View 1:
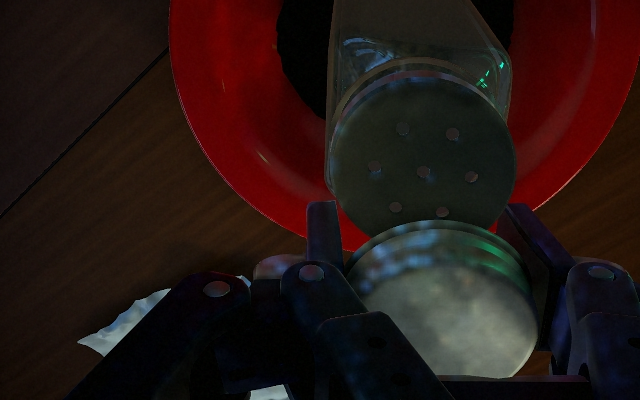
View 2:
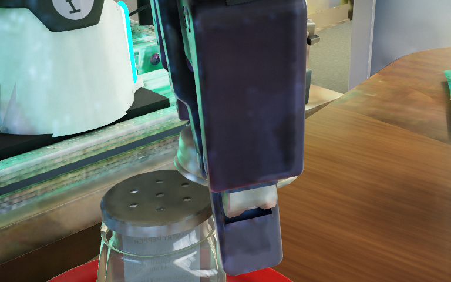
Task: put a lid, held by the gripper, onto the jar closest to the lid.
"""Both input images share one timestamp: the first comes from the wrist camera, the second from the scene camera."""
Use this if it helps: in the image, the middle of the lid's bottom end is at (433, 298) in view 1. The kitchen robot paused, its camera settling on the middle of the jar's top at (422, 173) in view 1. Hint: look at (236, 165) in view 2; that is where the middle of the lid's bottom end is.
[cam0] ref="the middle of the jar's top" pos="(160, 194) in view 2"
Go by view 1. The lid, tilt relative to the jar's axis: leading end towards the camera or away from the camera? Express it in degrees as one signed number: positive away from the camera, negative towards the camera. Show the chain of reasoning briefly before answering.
If it were straight, the lid would be seen about 37° from end-on
It's seen about 46° from end-on
Its back end leans 46 - 37 = 9° away from the camera, so its leading end points towards the camera
Answer: -9
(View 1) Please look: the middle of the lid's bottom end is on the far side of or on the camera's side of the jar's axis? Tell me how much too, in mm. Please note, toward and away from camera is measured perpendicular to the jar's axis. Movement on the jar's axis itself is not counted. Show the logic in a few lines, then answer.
View 1: leading end at (433, 298), jar at (422, 173)
View 2: leading end at (236, 165), jar at (160, 194)
Let g be the gap along the axis, d the offset away from view 1's camera, and s the offset to the right in view 1
s ≈ -4.5 mm
In view 1 it looks 28.6 mm out along the axis: 0.45 g + 0.89 d + 0.03 s = 28.6
In view 2 it looks 8.1 mm out along the axis: 0.88 g + 0.17 d + 0.44 s = 8.1
Solving: g = 5.8 mm, d = 29.4 mm
Answer: far side, 29.4 mm
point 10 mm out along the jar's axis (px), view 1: (428, 194)
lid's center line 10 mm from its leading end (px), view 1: (440, 331)
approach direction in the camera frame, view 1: [0.02, -0.47, 0.88]
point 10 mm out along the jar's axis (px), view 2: (158, 169)
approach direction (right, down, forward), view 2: [0.02, 0.91, 0.41]
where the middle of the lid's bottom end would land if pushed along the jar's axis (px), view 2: (237, 179)
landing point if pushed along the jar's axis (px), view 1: (430, 284)
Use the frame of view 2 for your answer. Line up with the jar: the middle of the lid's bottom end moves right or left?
left
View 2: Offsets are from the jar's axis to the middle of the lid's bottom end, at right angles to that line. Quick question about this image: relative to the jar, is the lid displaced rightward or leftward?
It's displaced rightward.
